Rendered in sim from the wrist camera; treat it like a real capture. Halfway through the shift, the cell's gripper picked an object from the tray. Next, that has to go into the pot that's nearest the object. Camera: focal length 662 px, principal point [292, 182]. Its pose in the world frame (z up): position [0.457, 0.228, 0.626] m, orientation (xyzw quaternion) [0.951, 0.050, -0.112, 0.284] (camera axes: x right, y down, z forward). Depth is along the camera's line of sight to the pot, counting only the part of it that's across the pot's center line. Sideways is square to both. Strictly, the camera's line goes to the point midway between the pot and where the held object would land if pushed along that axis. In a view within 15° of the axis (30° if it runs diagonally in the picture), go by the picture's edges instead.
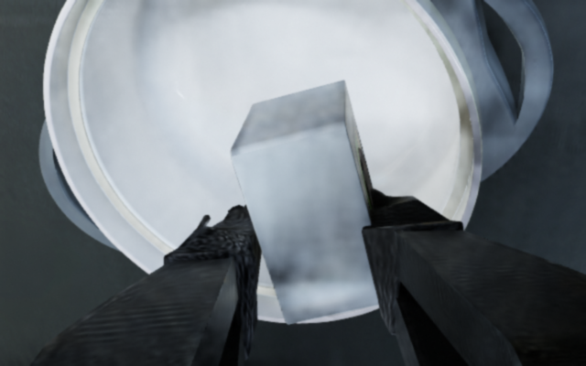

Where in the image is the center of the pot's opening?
[249, 155]

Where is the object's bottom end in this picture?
[320, 166]

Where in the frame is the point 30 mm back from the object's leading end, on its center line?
[315, 217]

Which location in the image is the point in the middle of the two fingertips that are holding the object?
[306, 213]

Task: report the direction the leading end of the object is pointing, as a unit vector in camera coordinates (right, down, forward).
[0.07, -0.37, 0.93]

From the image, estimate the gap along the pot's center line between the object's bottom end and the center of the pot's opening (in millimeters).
8.3 mm

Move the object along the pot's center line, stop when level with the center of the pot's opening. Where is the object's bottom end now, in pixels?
[327, 149]

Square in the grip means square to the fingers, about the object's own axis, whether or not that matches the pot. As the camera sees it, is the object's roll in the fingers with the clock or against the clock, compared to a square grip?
against the clock

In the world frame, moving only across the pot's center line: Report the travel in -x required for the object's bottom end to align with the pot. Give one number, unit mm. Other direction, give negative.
20.5

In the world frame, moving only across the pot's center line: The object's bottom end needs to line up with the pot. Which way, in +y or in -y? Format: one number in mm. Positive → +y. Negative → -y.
-5.3

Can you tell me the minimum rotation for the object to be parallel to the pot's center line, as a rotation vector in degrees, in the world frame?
[12, -9, 0]

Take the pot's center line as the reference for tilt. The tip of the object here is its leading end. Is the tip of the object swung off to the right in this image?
No.

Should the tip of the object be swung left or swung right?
It should be swung right.

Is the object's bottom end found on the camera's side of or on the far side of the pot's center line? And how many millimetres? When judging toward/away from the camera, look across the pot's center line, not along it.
camera's side, 12.4 mm

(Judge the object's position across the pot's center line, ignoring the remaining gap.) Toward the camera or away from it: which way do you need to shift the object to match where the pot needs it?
Away

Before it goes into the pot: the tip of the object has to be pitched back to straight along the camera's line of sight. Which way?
Toward the lens
